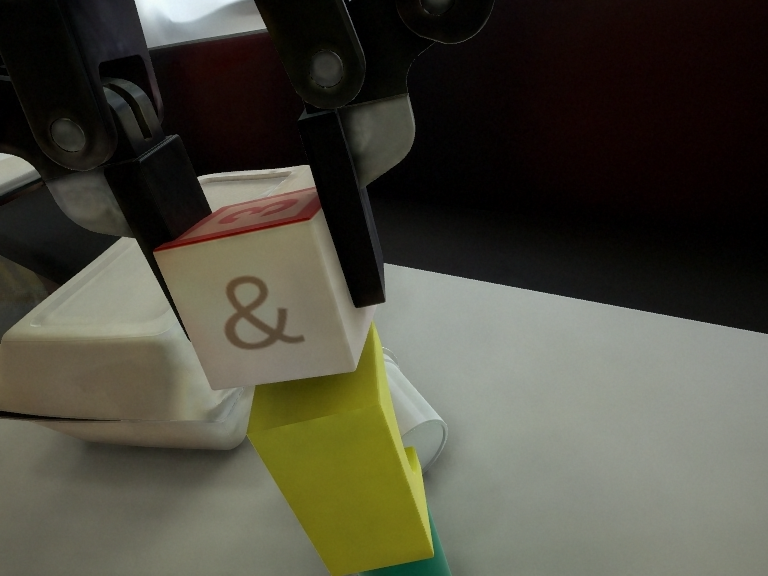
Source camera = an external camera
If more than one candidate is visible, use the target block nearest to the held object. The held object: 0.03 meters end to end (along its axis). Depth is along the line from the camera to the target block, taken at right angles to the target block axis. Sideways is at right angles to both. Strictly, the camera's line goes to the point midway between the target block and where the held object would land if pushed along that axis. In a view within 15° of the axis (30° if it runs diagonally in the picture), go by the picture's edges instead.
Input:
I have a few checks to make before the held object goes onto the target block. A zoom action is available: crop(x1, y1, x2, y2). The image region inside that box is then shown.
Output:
crop(170, 220, 480, 530)
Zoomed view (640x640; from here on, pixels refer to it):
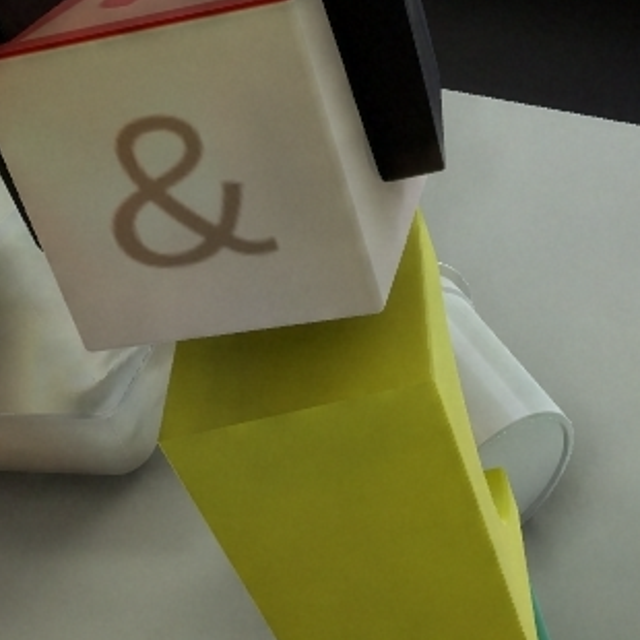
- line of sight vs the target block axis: 50.3°
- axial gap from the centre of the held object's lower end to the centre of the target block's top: 8 mm
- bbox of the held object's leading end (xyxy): [84, 171, 431, 356]
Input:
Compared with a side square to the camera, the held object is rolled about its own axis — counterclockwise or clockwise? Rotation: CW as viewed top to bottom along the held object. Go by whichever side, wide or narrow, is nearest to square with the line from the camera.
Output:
clockwise
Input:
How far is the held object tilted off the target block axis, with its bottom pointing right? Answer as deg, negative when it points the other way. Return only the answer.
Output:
-4.4
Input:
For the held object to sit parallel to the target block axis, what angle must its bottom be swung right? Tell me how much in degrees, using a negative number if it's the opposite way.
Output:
+4.4
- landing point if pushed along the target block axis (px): (297, 309)
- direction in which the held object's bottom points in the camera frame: [0.23, 0.90, 0.37]
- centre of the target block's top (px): (298, 311)
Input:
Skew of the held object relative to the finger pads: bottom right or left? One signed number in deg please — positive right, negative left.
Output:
+0.4
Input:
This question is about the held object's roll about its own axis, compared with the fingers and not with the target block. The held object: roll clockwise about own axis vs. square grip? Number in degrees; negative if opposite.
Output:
+7.1
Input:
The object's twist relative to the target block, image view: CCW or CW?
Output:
CW
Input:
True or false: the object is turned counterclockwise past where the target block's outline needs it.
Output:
False
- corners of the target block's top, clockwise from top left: (189, 255), (420, 200), (435, 380), (152, 444)
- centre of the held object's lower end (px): (274, 255)
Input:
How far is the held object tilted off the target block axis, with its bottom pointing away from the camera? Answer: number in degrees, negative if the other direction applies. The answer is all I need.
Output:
-11.6
